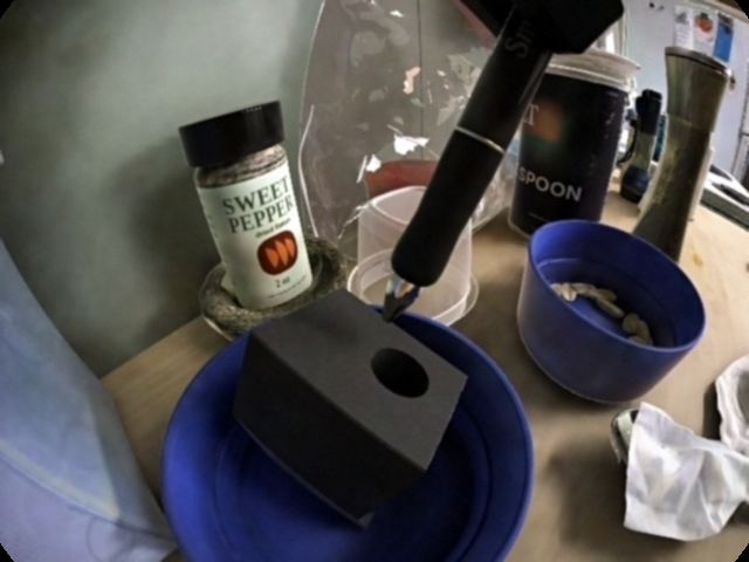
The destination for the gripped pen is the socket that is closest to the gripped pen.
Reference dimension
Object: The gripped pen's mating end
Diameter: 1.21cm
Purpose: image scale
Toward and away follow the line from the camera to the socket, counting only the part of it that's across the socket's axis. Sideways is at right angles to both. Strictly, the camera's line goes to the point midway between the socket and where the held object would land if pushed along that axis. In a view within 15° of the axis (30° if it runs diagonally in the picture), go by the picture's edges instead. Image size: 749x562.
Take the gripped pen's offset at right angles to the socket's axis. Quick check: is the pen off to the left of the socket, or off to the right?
It's off to the left.

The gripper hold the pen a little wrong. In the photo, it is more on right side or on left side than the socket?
Left side

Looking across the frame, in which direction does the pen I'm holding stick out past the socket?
To the left.

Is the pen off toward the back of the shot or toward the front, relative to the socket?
Toward the back
